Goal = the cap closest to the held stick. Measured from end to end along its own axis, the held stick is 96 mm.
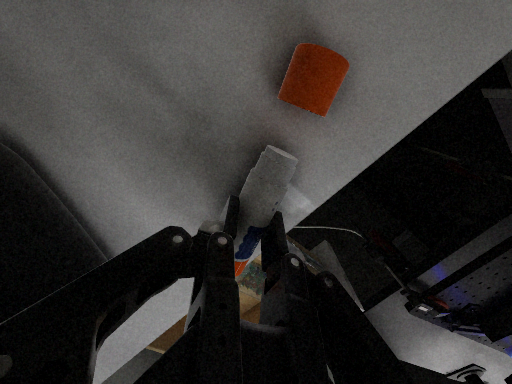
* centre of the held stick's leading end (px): [282, 152]
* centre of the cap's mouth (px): [300, 107]
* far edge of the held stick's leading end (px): [283, 150]
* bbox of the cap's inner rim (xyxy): [279, 99, 322, 116]
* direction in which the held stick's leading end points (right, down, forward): [0.41, -0.84, -0.36]
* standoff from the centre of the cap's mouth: 26 mm
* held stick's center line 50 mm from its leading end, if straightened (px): [255, 216]
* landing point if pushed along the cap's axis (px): [302, 108]

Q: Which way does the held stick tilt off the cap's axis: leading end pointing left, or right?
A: right

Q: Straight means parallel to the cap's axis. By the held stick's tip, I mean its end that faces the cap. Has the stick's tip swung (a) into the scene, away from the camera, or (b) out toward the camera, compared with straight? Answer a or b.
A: a

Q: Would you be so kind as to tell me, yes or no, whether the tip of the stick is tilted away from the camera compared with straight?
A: Yes
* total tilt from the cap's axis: 6.3°
